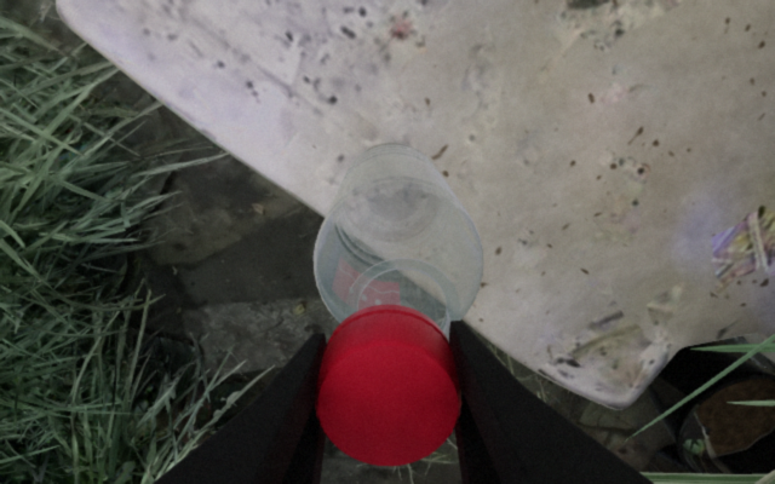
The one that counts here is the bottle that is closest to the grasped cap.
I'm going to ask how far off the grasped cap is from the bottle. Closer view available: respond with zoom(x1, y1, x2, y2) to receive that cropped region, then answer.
zoom(290, 250, 510, 470)
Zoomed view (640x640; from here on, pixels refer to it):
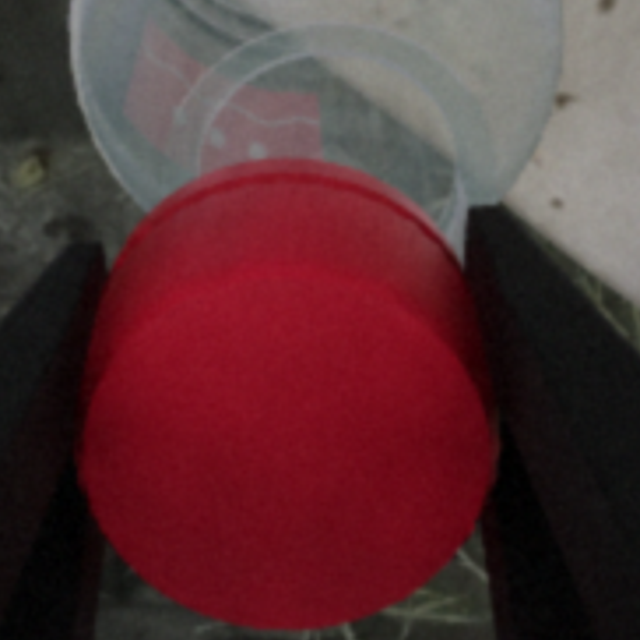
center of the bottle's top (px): (336, 269)
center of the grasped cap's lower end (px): (287, 330)
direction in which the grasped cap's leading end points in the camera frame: [0.01, -0.28, 0.96]
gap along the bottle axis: 3 mm
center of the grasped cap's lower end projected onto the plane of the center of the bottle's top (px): (286, 307)
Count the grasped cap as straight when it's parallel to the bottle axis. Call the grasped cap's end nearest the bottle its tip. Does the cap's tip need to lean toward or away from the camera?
It needs to lean toward the camera.
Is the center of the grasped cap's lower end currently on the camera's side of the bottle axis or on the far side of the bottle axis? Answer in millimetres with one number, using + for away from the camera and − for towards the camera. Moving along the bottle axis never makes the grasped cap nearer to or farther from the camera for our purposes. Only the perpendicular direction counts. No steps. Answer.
4
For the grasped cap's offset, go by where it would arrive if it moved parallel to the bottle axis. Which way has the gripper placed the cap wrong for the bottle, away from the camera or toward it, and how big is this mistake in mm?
Away from the camera, 4 mm.
